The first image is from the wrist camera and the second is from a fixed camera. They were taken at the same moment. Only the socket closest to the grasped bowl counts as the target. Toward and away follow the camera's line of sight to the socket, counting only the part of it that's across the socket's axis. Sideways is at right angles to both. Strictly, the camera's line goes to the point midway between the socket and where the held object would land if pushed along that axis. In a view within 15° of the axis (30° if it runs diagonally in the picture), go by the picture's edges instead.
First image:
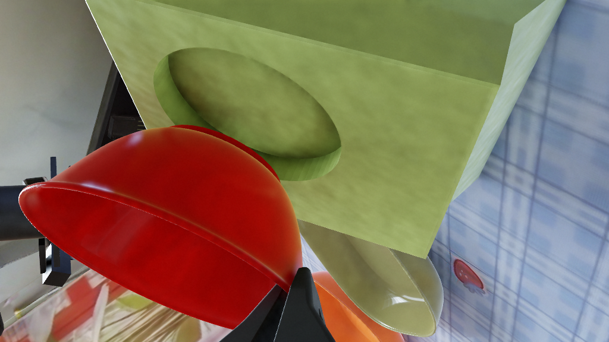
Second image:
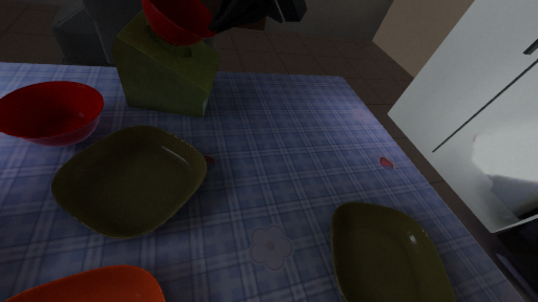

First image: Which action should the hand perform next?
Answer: Move the grasped bowl 17 mm toward the camera. Then slide it straight in.
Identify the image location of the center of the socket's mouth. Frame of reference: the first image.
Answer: (245, 123)
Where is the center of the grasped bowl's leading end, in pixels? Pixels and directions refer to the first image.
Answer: (219, 167)
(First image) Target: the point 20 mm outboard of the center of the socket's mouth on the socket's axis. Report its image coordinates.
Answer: (224, 163)
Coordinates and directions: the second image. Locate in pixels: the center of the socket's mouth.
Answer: (172, 38)
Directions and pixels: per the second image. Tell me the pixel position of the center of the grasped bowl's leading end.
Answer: (168, 32)
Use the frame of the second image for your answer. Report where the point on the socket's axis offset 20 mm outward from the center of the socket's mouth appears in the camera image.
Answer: (177, 28)
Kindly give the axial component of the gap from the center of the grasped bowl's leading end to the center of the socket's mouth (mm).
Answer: 14 mm
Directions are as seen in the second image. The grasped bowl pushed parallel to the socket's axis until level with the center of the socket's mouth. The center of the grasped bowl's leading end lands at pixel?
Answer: (164, 39)
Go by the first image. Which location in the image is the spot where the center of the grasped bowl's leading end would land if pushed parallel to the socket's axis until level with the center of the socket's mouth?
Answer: (233, 140)
